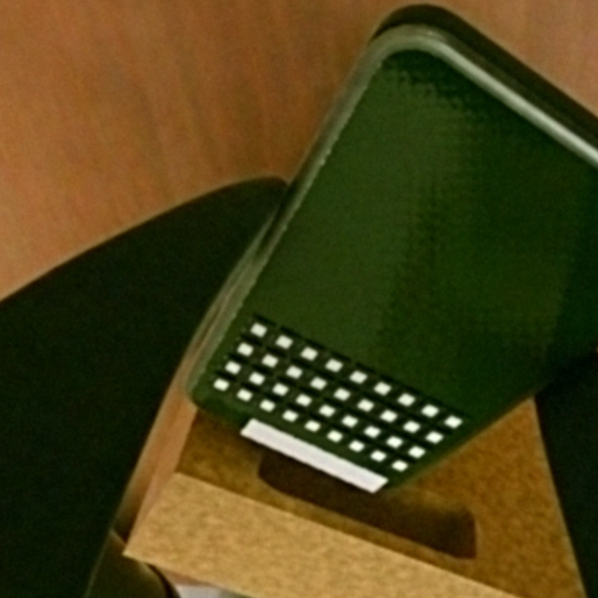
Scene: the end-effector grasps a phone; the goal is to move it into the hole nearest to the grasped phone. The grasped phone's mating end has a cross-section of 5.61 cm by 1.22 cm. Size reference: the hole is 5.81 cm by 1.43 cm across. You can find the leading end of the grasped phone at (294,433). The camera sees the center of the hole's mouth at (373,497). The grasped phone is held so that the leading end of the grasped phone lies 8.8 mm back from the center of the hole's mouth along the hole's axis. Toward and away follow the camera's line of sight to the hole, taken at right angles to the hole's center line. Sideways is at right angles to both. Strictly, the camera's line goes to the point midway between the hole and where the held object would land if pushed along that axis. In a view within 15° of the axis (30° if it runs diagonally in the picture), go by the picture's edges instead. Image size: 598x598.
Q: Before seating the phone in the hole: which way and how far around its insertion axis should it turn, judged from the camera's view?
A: counterclockwise 3°

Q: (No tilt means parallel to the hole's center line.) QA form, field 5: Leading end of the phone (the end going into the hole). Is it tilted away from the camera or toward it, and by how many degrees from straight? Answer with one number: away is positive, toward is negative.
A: 7°

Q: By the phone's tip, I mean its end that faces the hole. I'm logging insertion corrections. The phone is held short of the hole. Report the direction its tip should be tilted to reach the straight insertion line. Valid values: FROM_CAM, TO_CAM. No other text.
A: TO_CAM

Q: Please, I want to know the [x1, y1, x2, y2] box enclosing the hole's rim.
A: [257, 433, 476, 559]

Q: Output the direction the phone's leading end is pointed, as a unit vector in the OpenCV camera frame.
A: [-0.45, 0.66, 0.60]

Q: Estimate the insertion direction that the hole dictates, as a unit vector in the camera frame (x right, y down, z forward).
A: [-0.47, 0.72, 0.50]

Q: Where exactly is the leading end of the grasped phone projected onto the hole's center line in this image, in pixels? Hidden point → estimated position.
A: (390,478)

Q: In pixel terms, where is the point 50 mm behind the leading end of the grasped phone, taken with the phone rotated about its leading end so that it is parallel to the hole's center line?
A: (399,294)

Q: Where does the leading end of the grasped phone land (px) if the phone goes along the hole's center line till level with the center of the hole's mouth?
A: (279,453)
